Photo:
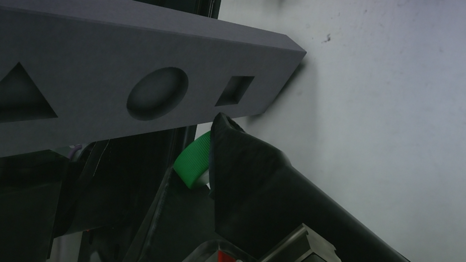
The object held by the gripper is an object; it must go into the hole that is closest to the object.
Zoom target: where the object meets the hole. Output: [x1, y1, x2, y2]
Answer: [70, 50, 240, 220]
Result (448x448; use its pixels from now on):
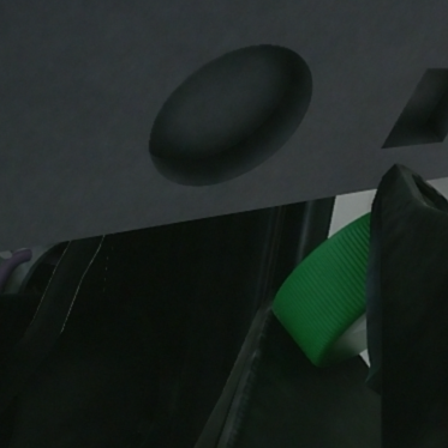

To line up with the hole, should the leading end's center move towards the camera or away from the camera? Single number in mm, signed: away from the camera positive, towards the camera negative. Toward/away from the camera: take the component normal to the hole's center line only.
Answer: -5

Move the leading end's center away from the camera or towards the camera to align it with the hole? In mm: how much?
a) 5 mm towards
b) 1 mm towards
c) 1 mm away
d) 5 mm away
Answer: a

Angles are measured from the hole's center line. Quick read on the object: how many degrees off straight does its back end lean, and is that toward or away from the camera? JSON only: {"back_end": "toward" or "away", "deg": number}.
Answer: {"back_end": "away", "deg": 7.4}

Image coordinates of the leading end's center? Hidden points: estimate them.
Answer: (343, 260)

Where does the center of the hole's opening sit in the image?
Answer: (235, 119)

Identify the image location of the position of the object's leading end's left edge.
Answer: (275, 315)

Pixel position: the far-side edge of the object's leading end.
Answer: (357, 277)

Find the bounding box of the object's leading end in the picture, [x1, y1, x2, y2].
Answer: [272, 202, 410, 316]

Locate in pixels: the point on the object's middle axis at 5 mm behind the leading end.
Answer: (361, 282)

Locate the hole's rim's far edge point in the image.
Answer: (267, 159)

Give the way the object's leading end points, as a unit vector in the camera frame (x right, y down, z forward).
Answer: [-0.63, -0.73, 0.27]

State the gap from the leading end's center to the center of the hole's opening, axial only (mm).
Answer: 34 mm

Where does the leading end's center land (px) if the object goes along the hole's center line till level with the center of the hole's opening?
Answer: (241, 133)
